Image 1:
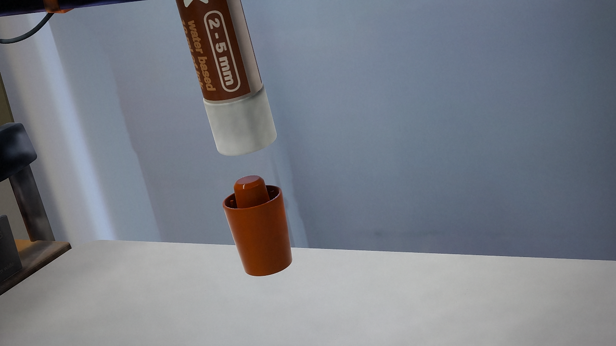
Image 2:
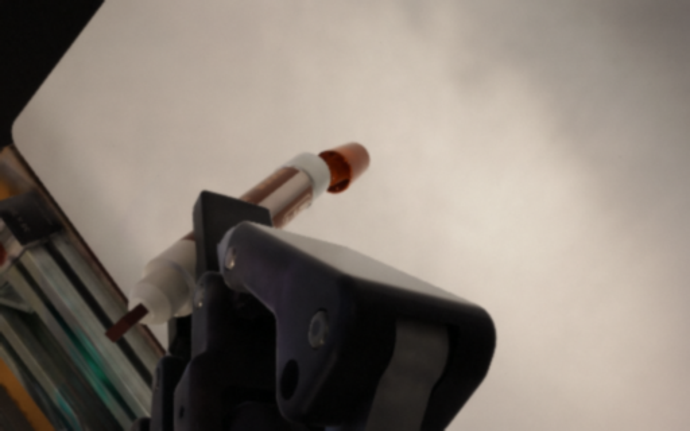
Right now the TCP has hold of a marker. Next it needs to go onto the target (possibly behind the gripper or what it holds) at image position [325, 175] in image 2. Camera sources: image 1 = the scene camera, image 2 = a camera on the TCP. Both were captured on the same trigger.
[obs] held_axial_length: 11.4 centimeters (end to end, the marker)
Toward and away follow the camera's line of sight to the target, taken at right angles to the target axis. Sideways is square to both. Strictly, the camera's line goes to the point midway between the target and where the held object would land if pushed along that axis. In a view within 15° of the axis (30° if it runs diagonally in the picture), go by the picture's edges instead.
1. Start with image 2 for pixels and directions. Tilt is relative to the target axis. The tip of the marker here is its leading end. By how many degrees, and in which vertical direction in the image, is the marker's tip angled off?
5° up

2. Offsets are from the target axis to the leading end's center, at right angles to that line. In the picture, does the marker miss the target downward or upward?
It misses upward in the picture.

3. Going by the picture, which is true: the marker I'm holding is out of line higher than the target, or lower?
higher

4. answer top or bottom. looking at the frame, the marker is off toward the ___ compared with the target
top

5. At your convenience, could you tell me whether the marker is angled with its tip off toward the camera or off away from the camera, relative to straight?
Away

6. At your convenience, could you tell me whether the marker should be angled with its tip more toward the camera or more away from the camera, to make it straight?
Toward
